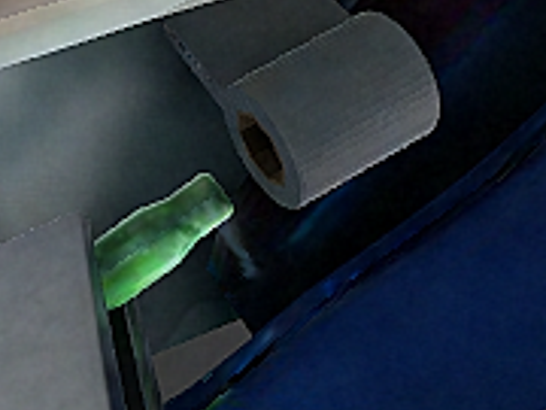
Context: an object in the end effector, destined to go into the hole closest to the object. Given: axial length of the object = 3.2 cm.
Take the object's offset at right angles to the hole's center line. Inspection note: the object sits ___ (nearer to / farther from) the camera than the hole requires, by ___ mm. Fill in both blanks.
Farther from, 8.7 mm
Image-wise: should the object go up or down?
Up
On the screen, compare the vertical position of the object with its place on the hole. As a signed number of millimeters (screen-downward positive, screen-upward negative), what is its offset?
+2.8 mm
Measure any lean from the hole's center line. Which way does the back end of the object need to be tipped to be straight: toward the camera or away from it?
The back end needs to be tipped toward the camera.
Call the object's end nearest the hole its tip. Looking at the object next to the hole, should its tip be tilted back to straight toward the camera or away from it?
Its tip should be tilted back away from the camera.
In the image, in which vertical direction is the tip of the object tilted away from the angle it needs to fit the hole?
Up
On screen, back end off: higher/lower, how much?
Lower, 7°
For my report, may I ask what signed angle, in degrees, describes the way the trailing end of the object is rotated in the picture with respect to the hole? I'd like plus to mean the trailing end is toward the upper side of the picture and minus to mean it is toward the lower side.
-7°
